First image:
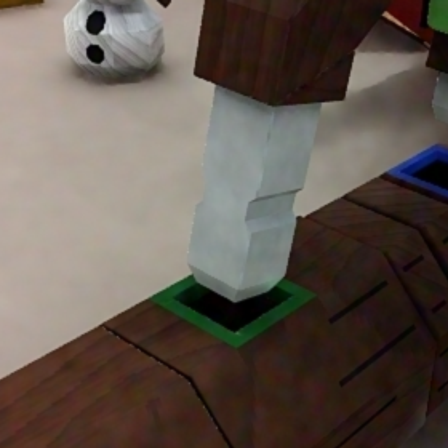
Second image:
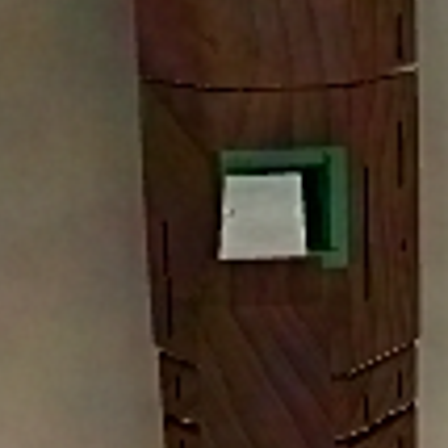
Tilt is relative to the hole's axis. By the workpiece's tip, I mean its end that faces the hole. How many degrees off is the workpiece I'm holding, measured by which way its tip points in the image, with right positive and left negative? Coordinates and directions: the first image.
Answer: -10°
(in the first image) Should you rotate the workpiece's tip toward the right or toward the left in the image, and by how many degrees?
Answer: Toward the right, 10°
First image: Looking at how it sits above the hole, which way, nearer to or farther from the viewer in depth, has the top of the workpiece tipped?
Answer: Away from the viewer
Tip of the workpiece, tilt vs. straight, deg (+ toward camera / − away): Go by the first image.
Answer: 9°
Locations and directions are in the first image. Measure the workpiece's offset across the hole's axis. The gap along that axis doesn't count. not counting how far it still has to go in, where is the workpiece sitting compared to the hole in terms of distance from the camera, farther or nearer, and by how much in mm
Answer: nearer, 4.9 mm
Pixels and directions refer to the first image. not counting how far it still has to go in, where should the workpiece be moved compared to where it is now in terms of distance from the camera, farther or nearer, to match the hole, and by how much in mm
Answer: farther, 4.9 mm
